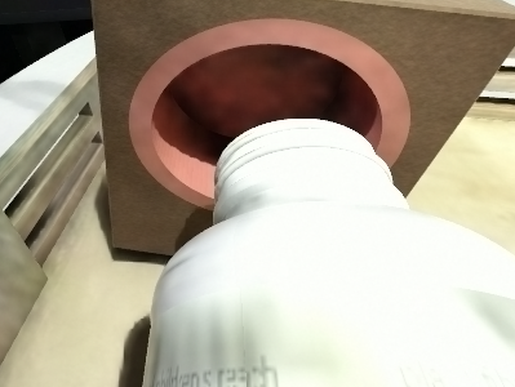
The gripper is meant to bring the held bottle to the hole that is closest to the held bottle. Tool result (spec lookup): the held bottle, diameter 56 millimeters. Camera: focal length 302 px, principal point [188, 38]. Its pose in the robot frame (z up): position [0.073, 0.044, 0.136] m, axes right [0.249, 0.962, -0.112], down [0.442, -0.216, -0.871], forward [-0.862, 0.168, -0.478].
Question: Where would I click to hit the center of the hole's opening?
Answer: [260, 139]
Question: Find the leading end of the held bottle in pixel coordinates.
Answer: [293, 169]
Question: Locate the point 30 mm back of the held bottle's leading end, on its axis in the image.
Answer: [337, 354]
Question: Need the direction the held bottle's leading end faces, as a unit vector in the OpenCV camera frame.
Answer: [0.08, -0.54, 0.84]
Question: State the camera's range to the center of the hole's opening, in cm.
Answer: 8.3 cm
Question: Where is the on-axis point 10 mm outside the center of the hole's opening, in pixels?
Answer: [265, 174]
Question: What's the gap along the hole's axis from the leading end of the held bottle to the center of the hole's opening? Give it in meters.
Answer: 0.0081 m
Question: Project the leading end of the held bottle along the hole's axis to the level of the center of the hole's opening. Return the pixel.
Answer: [287, 141]
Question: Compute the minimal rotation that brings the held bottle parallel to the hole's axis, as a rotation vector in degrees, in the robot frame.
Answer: [-1, -3, -1]
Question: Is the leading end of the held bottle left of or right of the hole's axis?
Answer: right
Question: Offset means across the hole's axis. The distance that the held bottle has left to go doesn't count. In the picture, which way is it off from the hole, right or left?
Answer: right
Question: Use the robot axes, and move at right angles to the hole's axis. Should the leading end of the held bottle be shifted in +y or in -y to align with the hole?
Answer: -y
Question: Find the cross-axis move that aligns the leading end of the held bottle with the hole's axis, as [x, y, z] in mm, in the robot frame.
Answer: [-2.2, -6.1, 0.7]
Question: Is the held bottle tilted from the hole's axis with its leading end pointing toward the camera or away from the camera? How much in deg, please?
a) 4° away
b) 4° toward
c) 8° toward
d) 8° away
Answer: b
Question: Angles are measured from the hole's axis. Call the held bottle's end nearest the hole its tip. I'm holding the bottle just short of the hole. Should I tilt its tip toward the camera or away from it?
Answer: Away from the camera.
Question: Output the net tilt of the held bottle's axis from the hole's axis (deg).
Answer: 4°
